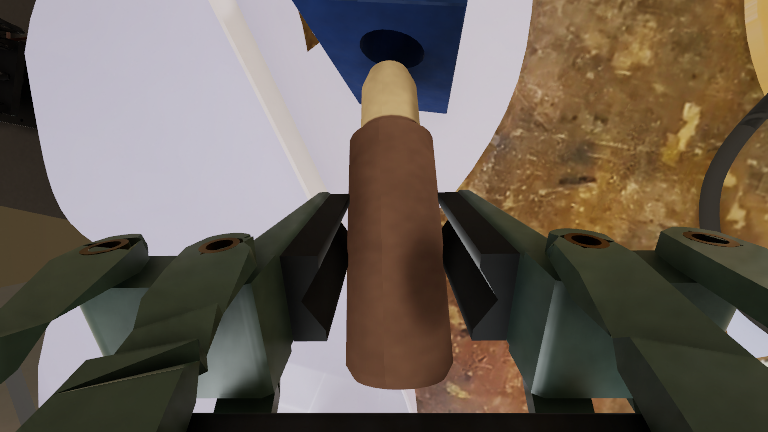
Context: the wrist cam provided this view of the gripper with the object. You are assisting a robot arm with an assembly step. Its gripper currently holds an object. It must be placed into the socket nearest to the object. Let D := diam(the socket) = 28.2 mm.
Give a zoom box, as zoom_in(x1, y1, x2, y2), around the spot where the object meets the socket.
zoom_in(190, 0, 560, 370)
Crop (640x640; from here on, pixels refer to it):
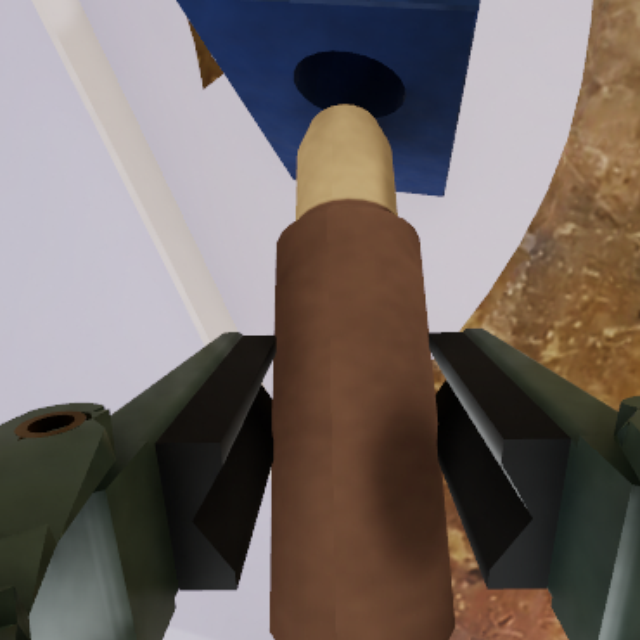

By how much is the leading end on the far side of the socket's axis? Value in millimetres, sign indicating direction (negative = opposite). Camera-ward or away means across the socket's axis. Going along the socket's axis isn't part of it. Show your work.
Leading end at (343, 130), socket at (349, 88)
Gap along the axis ≈ 8.5 mm
Pushed straight in, it lands at (348, 96)
Its miss has a component of 7.8 px to the far side
Scale that way ≈ 2.17 px/mm
Offset = 7.8 / 2.17 = 3.6 mm
Answer: 3.6

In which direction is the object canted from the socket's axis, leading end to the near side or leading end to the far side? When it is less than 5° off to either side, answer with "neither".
Far side

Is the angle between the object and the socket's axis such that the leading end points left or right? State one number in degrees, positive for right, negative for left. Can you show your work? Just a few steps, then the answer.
Leading end at (343, 130)
50 mm back along its center line: (350, 308)
If it were straight, that would be at (311, 321)
The difference has a component of 33.5 px right
At about 4.05 px/mm, that's 33.5 / 4.05 = 8.3 mm
Its rear end leans asin(8.3 / 50) = 10° that way, so its leading end points left
Answer: -10
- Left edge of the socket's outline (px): (292, 76)
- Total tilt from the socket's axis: 22°
